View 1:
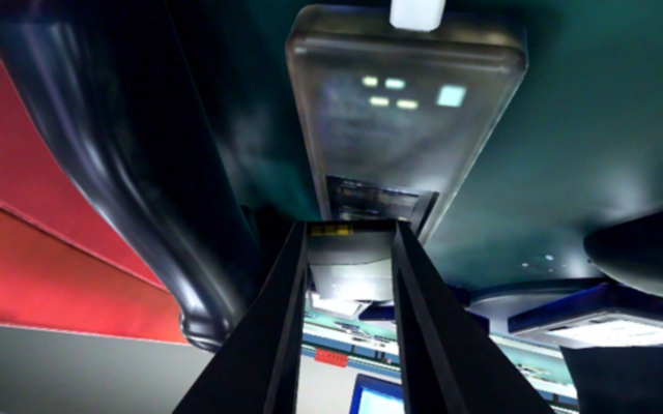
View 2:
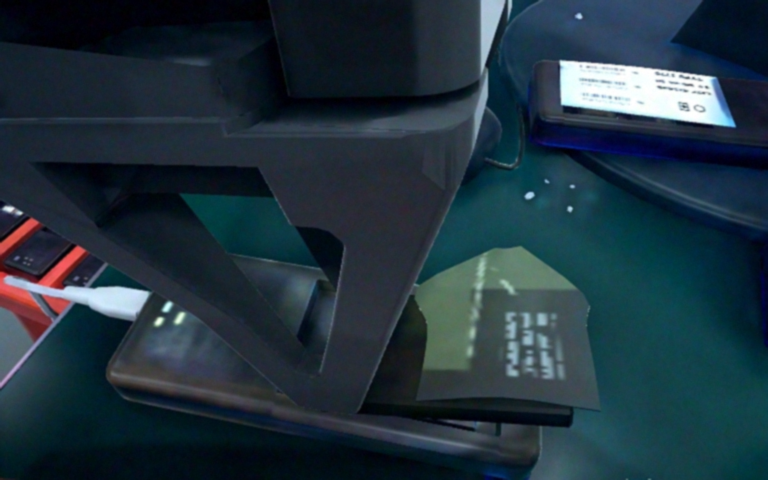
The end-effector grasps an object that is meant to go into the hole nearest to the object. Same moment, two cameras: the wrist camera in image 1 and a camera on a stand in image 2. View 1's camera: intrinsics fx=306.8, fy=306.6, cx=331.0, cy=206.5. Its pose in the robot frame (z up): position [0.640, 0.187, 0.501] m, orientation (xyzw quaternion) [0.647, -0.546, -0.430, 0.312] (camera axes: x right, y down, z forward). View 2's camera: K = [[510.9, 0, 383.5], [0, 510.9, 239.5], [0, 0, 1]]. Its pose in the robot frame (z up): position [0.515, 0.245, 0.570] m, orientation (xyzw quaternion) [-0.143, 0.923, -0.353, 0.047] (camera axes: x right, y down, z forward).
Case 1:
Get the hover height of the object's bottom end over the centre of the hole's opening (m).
0.0127
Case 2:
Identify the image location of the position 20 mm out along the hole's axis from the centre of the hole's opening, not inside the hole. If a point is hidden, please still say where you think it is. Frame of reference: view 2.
[401, 306]
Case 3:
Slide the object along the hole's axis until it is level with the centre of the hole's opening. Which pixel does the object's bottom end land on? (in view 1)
[356, 229]
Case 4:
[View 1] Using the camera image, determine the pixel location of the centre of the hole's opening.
[375, 220]
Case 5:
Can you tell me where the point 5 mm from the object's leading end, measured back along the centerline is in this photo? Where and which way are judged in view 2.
[443, 344]
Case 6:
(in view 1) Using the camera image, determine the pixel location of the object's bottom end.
[351, 256]
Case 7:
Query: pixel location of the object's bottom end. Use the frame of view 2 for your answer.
[445, 359]
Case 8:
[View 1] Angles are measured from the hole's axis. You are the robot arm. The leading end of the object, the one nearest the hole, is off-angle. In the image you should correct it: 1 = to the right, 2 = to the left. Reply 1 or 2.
1
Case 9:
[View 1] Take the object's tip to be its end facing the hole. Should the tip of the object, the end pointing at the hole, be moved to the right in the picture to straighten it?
Yes
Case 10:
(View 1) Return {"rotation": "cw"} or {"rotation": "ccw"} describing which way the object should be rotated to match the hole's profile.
{"rotation": "cw"}
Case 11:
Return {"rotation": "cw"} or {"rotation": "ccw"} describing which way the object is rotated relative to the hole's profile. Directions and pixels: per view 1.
{"rotation": "ccw"}
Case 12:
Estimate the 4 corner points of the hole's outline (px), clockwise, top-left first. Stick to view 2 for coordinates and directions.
[316, 278], [507, 310], [501, 438], [275, 393]
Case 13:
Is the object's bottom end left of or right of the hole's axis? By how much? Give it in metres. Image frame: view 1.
0.0071 m left
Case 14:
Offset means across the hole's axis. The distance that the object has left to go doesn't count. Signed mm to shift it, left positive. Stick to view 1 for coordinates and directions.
-7.1 mm
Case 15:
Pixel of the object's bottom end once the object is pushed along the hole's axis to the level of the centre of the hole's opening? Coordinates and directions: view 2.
[440, 383]
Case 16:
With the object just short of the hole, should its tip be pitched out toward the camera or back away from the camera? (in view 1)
Out toward the camera
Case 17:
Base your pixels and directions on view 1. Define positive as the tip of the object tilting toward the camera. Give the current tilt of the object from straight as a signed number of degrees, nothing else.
-12.2
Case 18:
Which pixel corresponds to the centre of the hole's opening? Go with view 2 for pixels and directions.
[398, 349]
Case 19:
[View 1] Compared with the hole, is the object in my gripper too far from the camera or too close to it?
It's too far from the camera.
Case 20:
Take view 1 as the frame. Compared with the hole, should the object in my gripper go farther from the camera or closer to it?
It should go closer to the camera.
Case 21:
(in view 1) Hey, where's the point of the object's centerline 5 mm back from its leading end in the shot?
[351, 267]
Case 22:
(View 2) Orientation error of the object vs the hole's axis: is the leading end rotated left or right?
Right
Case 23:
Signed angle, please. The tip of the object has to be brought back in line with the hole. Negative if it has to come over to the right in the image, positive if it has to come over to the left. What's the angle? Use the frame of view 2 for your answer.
11.1°
